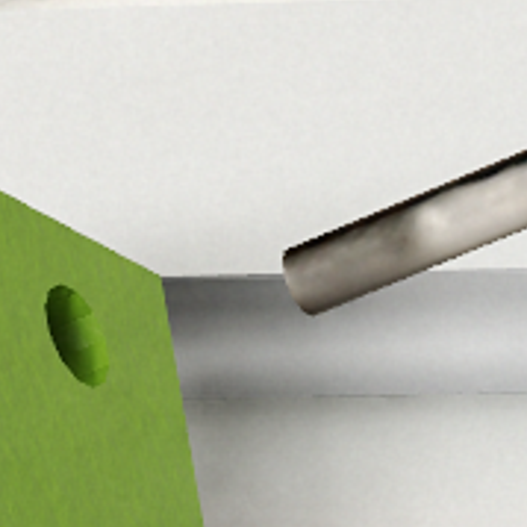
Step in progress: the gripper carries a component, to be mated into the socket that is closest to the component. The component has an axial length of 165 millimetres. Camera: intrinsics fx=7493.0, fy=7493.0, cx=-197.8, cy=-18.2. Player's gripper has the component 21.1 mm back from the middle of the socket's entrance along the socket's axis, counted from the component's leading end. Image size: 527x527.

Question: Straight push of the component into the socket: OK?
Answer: No. Move the component 4.0 mm toward the top of the picture and 5.4 mm nearer to the camera. Then slide it straight in.
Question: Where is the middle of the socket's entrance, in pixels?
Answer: [77, 335]
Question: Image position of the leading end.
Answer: [301, 282]
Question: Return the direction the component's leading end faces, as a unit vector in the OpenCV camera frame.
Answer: [-0.81, 0.37, 0.45]
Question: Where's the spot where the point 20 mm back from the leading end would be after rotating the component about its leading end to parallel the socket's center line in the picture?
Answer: [480, 202]
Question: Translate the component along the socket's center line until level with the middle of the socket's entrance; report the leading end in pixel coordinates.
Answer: [118, 363]
